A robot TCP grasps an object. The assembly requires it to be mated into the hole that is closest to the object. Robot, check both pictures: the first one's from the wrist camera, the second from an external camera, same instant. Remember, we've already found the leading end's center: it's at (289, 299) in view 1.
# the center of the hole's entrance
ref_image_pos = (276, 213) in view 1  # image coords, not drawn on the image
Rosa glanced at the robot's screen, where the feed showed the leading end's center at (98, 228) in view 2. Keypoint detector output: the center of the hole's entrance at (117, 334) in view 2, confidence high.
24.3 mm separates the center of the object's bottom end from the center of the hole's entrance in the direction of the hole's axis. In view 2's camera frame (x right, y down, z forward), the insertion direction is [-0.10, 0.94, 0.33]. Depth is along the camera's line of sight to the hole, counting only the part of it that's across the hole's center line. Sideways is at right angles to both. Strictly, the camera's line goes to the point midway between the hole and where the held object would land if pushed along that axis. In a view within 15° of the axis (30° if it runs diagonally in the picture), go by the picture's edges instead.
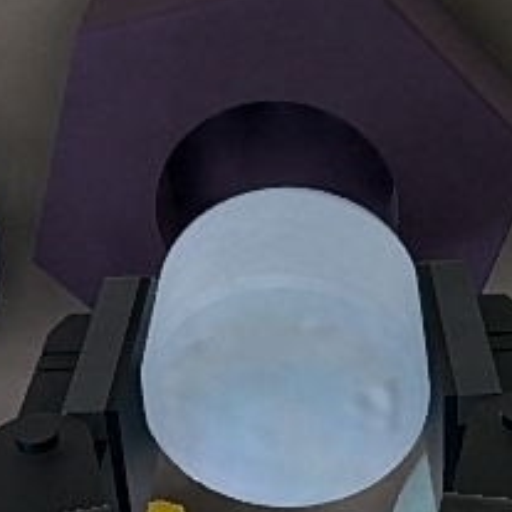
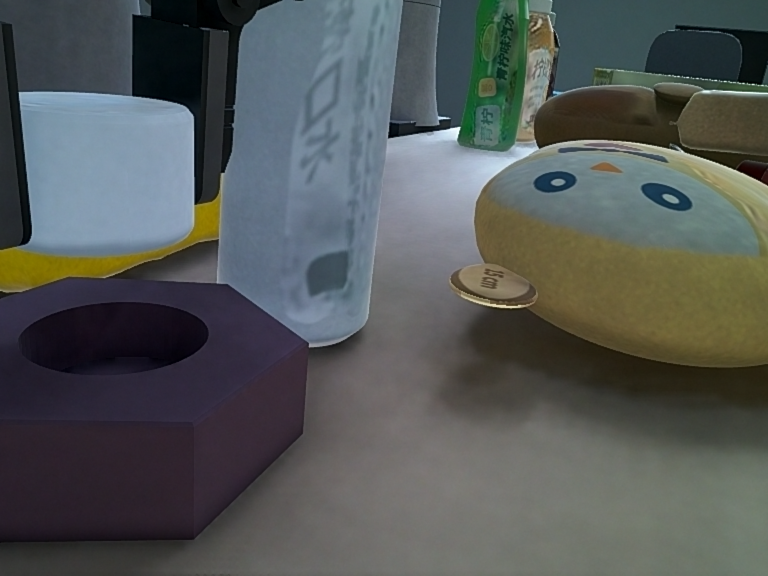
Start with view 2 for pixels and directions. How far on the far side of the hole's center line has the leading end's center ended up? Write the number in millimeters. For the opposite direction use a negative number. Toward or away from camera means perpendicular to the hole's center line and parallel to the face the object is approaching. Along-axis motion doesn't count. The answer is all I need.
-1

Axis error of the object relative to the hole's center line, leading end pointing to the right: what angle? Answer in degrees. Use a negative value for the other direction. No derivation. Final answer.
0.8
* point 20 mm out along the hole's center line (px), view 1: (268, 281)
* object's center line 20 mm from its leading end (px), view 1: (284, 382)
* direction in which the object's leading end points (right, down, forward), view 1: [0.06, -0.58, 0.81]
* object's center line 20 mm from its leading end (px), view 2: (92, 128)
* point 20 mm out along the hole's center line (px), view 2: (114, 246)
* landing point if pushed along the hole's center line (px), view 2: (103, 337)
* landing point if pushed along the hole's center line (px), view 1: (296, 215)
